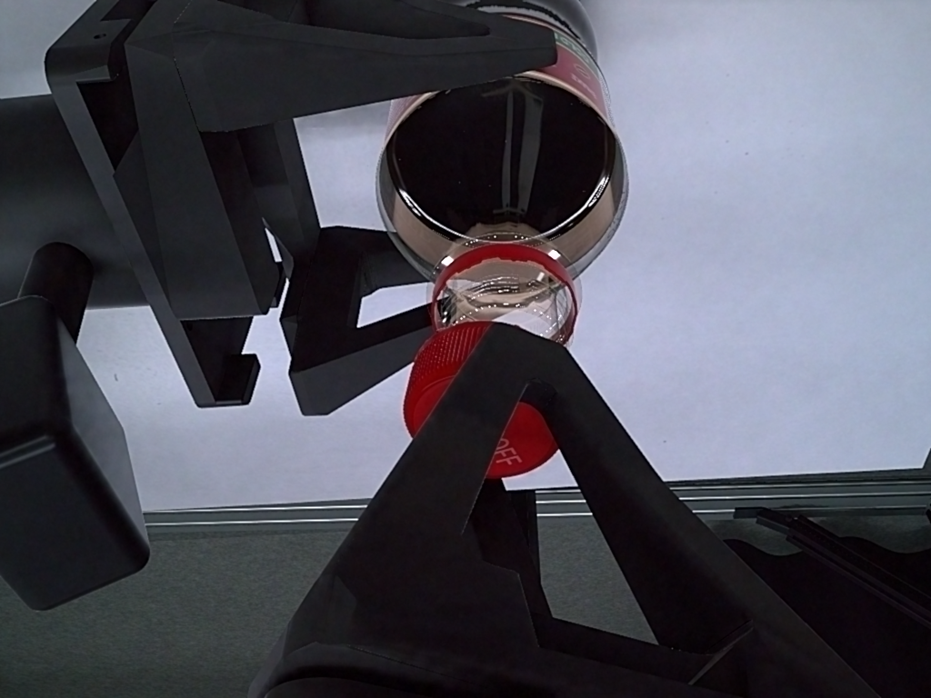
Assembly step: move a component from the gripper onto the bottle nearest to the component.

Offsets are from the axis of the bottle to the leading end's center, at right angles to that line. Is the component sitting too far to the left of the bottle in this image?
Yes

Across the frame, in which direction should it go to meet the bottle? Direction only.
right

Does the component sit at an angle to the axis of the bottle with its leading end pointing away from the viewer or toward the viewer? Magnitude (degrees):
3° away

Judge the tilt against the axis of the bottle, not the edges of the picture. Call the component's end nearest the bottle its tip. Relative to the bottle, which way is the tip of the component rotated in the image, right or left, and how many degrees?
Right, 7 degrees

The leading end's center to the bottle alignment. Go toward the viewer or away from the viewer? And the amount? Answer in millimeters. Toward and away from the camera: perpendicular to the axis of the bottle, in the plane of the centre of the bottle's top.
0.6 mm toward

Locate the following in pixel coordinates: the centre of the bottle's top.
(505, 353)

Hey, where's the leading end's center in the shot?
(490, 381)

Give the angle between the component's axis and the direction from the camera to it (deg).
43

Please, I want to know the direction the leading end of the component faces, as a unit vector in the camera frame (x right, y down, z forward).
[0.14, -0.64, 0.76]

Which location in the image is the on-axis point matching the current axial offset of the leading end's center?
(505, 378)

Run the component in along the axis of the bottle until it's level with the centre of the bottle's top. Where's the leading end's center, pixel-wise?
(490, 355)

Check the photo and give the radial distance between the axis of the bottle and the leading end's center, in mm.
2.9
